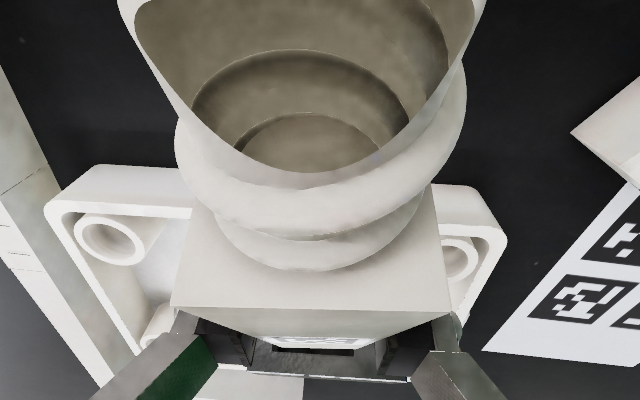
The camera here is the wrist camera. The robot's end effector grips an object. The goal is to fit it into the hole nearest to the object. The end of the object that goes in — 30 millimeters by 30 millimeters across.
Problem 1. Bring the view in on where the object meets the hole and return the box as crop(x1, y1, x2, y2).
crop(170, 110, 450, 390)
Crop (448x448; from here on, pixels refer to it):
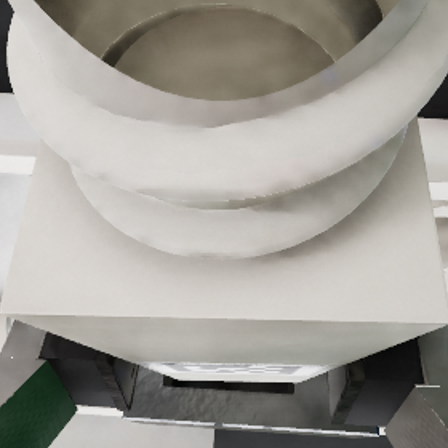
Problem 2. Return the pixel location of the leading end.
[239, 317]
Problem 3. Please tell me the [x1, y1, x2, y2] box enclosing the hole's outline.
[162, 257, 294, 394]
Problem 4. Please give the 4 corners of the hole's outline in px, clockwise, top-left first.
[178, 257], [294, 264], [294, 394], [162, 386]
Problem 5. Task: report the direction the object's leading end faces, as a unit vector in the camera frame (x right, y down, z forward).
[0.01, 0.47, 0.88]
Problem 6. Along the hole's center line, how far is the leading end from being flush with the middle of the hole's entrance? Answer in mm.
Unclear from nearly end-on: probably 0 to 10 mm. A side view would settle it.
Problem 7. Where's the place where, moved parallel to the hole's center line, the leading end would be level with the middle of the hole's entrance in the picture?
[239, 320]
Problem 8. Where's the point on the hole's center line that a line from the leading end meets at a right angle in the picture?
[232, 318]
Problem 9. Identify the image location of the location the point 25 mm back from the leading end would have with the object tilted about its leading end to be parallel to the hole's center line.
[240, 291]
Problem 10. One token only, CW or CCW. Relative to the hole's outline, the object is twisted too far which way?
CCW
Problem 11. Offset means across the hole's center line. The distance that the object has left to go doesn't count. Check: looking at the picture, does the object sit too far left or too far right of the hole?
Too far right
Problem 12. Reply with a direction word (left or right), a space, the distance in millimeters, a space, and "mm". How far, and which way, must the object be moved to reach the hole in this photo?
left 2.0 mm
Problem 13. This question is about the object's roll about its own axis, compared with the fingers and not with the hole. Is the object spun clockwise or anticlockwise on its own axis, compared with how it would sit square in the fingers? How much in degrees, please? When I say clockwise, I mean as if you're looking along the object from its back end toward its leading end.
anticlockwise, 2°
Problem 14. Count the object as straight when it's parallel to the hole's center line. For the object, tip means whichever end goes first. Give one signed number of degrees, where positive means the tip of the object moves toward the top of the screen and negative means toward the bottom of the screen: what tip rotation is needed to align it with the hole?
-4
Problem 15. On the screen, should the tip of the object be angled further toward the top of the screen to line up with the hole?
No
